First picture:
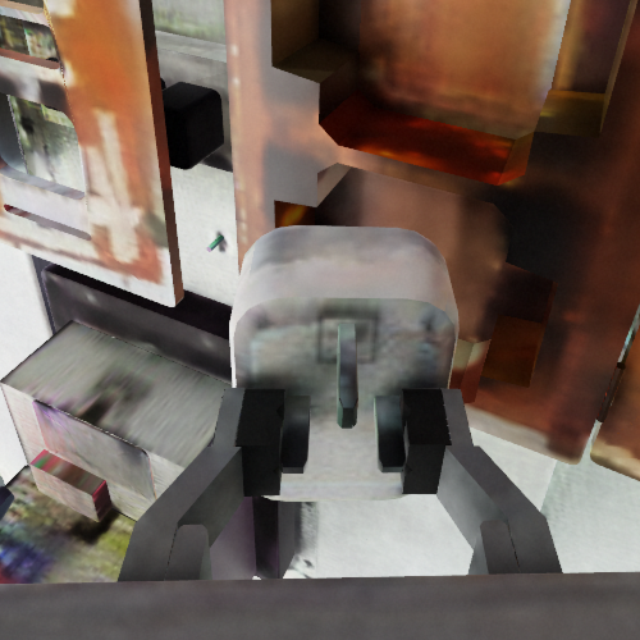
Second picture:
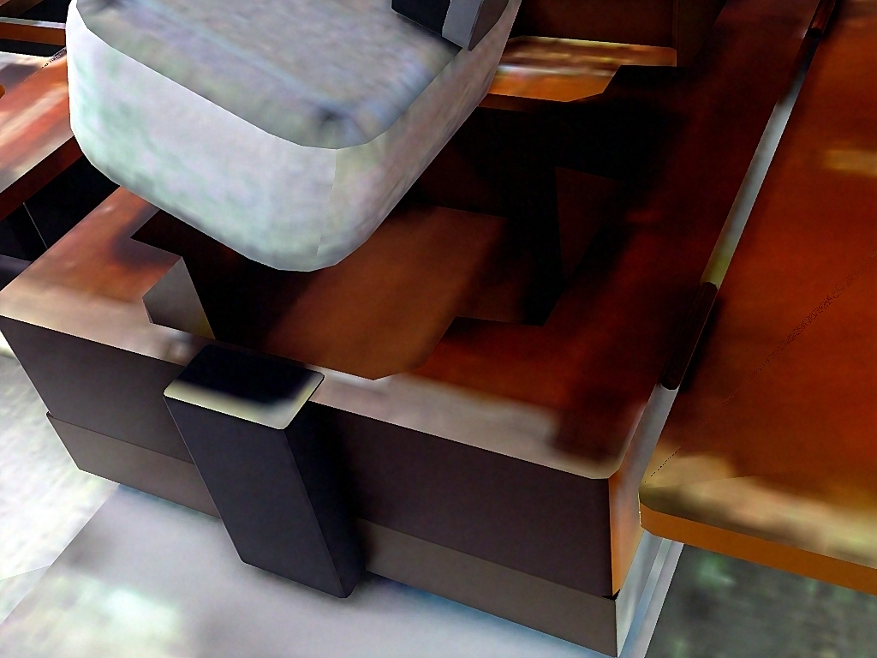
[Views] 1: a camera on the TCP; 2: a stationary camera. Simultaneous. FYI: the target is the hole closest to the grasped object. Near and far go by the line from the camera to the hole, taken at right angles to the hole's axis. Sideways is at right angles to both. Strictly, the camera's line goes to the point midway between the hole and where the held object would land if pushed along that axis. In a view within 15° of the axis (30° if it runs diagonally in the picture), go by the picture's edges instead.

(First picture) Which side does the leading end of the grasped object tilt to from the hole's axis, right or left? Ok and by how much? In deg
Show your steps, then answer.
Leading end at [341, 327]
50 mm back along its center line: [341, 490]
If it were straight, that would be at [252, 474]
The difference has a component of 86.0 px right
At about 4.43 px/mm, that's 86.0 / 4.43 = 19.4 mm
Its back end leans asin(19.4 / 50) = 23° that way, so its leading end points left
Final answer: 23° left
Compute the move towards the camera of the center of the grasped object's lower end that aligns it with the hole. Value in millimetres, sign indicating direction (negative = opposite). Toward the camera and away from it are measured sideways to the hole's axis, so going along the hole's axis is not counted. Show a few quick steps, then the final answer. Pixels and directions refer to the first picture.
The first picture: leading end at [341, 327], hole at [399, 291]
The second picture: leading end at [299, 112], hole at [371, 209]
Let g be the gap along the axis, d the offset away from the first picture's camera, and s the offset to the right in the first picture
s ≈ -10.2 mm
In the first picture it looks 17.7 mm out along the axis: 0.7 g + 0.71 d + 0.03 s = 17.7
In the second picture it looks 21.0 mm out along the axis: 0.83 g - 0.33 d - 0.45 s = 21.0
Solving: g = 21.4 mm, d = 4.2 mm
Final answer: 4.2
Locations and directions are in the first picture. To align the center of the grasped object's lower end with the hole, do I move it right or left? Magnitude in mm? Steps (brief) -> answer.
Leading end at [341, 327], hole at [399, 291]
Gap along the axis ≈ 21.4 mm
Pushed straight in, it lands at [367, 283]
Its miss has a component of 31.5 px left
Scale that way ≈ 3.08 px/mm
Offset = 31.5 / 3.08 = 10.2 mm
Final answer: 10.2 mm right
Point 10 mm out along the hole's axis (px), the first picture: [388, 311]
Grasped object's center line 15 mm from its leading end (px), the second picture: [310, 49]
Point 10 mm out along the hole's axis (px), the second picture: [361, 167]
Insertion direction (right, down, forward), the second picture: [0.14, 0.73, 0.67]
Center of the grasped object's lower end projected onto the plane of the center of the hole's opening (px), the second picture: [323, 203]
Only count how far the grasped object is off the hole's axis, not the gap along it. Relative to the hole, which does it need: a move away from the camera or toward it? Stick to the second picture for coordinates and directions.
toward
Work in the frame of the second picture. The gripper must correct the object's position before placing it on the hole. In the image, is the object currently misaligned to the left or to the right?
To the left
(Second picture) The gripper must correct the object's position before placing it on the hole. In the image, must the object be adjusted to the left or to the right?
To the right
